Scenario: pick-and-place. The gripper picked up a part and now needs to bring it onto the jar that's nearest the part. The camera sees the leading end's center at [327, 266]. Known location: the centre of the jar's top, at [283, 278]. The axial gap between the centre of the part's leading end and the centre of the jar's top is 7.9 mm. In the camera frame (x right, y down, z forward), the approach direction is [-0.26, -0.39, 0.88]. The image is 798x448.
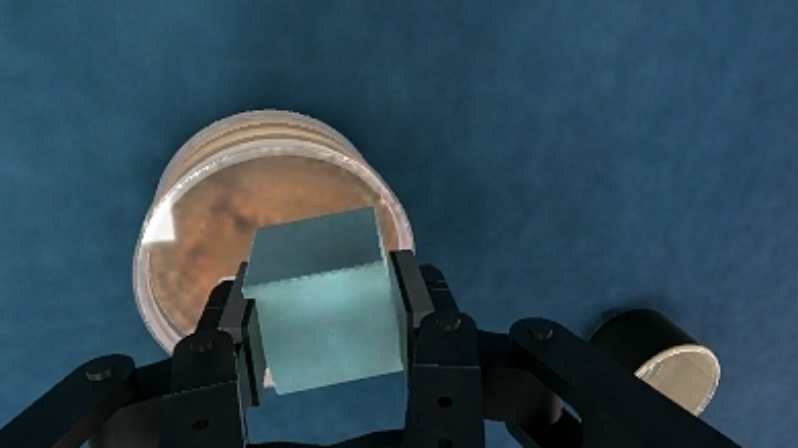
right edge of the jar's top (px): [414, 240]
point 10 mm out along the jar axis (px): [286, 295]
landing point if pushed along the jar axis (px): [323, 254]
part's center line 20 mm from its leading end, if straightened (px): [339, 301]
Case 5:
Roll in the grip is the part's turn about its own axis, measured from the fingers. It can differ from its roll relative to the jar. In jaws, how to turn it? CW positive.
+8.1°
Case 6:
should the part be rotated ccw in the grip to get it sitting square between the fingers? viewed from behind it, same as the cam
no
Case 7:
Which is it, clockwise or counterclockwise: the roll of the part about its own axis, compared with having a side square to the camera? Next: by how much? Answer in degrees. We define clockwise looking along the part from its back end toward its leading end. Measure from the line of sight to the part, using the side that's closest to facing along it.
11.6° counterclockwise
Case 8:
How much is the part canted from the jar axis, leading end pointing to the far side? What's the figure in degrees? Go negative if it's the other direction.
-1.8
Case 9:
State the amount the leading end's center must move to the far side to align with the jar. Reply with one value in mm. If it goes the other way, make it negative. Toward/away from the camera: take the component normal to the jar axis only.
+4.3
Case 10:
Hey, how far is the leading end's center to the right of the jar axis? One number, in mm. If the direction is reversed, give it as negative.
+14.0
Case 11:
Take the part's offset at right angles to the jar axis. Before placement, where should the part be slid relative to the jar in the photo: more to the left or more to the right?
It should be slid more to the left.
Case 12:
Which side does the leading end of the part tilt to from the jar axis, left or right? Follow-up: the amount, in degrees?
9.9° right
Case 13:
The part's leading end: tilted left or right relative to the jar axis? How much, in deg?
9.9° right
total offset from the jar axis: 14.6 mm
